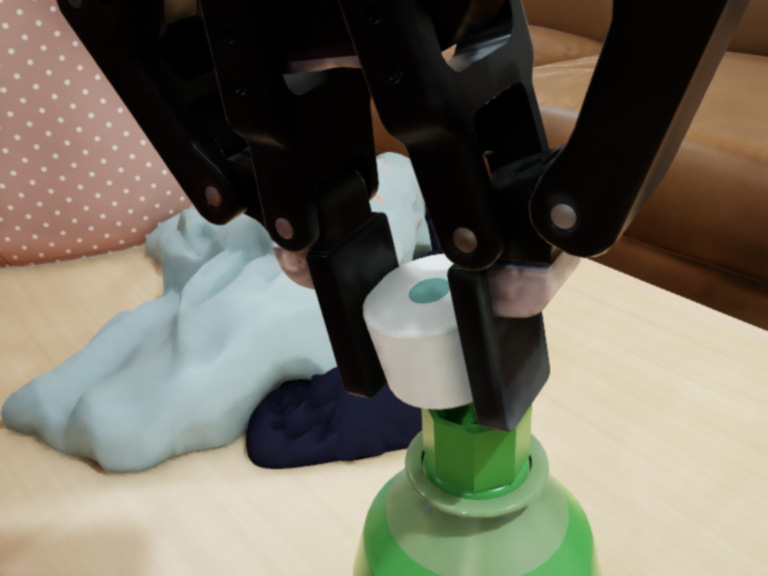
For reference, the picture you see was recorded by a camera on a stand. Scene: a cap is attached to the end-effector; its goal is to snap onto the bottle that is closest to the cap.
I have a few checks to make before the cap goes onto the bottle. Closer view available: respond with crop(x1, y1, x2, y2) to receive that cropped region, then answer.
crop(290, 220, 580, 510)
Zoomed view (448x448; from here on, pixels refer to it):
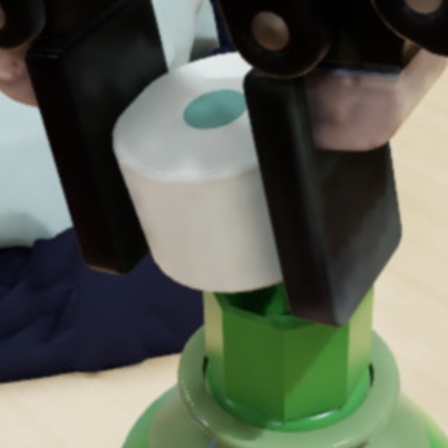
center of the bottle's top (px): (287, 273)
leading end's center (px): (249, 223)
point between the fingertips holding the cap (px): (240, 256)
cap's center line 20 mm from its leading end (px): (216, 112)
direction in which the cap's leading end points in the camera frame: [0.28, 0.81, 0.52]
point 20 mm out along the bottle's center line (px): (287, 157)
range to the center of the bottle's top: 16.8 cm
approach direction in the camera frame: [0.06, 0.86, 0.51]
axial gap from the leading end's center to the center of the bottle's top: 5.9 mm
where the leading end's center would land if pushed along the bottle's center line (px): (250, 255)
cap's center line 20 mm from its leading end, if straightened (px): (247, 105)
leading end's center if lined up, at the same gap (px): (287, 240)

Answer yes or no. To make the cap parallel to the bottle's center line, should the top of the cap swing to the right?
yes

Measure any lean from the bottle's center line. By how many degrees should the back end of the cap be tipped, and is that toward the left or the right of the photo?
12°, toward the right.

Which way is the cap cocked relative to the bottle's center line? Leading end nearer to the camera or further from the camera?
further

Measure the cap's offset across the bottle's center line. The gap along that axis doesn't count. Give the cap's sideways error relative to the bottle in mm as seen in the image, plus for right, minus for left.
-5.4 mm

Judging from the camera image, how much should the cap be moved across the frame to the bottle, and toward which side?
5.4 mm toward the right

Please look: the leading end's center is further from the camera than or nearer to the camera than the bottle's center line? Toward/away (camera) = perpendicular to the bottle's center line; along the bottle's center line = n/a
further
